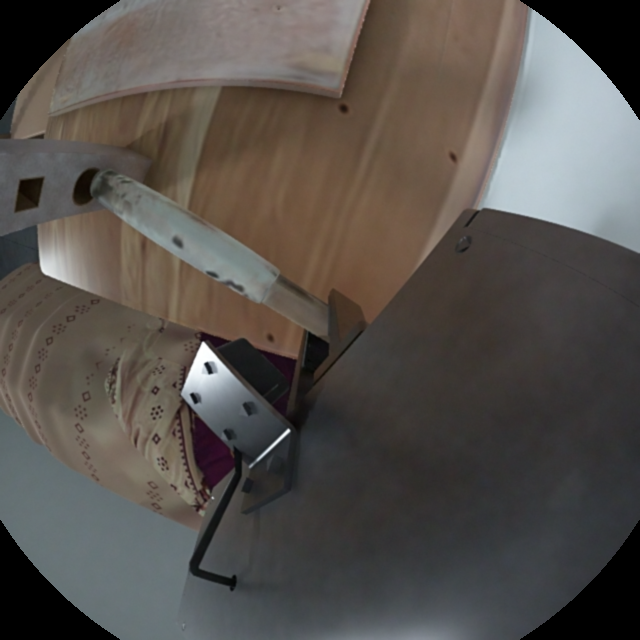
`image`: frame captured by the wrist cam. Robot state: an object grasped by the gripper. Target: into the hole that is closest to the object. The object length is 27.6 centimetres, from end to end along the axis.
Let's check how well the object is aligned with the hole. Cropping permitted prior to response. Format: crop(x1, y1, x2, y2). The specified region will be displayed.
crop(50, 100, 210, 260)
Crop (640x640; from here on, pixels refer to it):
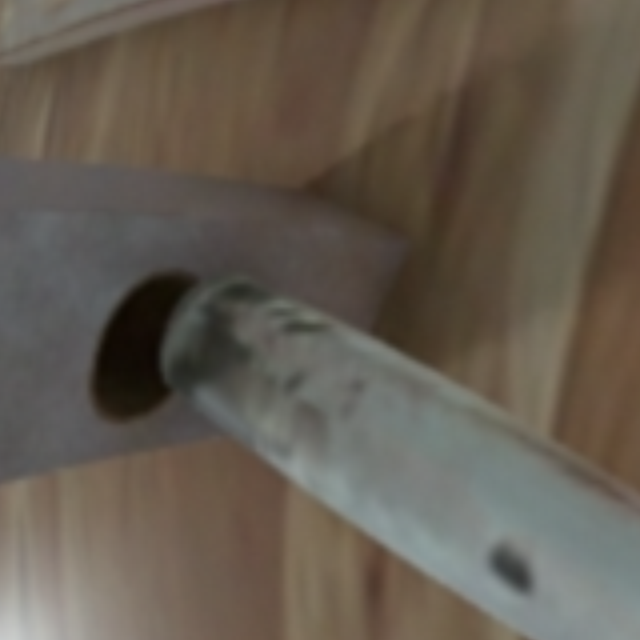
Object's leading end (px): x=201, y=327
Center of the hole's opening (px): x=148, y=347
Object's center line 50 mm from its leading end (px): x=377, y=436
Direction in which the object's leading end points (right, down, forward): [-0.82, -0.51, -0.24]
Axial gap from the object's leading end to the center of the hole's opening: 5.0 mm
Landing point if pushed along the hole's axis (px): x=186, y=319
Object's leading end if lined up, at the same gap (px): x=164, y=356
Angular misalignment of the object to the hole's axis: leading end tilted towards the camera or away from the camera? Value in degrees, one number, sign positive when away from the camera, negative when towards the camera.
0.6
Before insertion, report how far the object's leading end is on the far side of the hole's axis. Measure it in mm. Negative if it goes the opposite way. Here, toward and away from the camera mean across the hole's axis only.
5.6
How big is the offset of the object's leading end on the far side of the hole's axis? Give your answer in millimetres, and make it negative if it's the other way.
5.6
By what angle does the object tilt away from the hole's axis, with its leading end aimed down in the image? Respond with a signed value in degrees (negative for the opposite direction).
-1.8
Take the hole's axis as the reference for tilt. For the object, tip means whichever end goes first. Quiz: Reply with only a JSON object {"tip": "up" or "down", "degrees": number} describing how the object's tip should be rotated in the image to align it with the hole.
{"tip": "down", "degrees": 1.8}
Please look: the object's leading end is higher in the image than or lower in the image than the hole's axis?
Higher
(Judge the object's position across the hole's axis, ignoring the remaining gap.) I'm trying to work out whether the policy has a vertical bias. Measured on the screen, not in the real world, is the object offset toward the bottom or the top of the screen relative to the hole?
Top
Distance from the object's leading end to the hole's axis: 9.3 mm
